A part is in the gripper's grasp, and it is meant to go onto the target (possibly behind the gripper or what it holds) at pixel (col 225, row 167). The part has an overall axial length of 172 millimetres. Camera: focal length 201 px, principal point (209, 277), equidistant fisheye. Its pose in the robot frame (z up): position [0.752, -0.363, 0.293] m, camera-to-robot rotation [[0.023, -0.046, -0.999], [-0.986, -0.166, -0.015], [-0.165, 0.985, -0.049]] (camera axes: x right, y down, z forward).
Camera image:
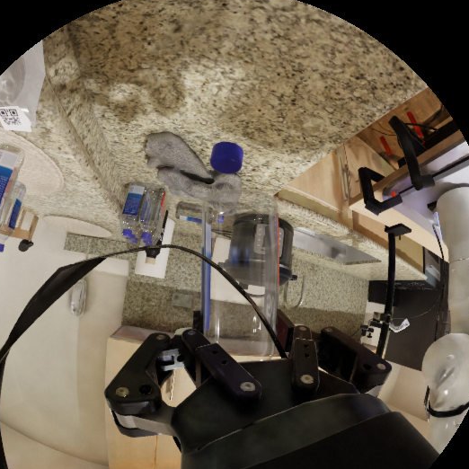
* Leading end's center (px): (239, 199)
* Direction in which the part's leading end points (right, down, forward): [0.01, -1.00, -0.02]
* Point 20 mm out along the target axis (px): (222, 184)
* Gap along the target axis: 34.0 mm
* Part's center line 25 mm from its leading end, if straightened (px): (235, 226)
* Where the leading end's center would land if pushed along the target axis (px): (243, 168)

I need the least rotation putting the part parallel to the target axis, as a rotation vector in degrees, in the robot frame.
[-9, 4, 0]

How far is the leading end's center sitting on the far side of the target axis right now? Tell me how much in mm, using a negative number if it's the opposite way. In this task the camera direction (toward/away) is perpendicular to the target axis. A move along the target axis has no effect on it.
-2.6

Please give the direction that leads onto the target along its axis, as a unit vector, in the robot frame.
[0.00, 0.00, -1.00]

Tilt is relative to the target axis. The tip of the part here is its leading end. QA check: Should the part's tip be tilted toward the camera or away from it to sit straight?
The tip should be tilted 4° away from the camera.

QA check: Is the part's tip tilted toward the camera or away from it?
The tip is tilted 4° toward the camera.

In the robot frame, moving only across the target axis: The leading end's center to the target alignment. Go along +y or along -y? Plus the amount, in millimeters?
+y, 16.6 mm

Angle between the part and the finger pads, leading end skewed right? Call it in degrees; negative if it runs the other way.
0

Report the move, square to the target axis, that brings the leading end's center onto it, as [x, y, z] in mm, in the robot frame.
[-3.5, 16.6, 0.0]

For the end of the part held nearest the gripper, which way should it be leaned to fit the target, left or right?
left
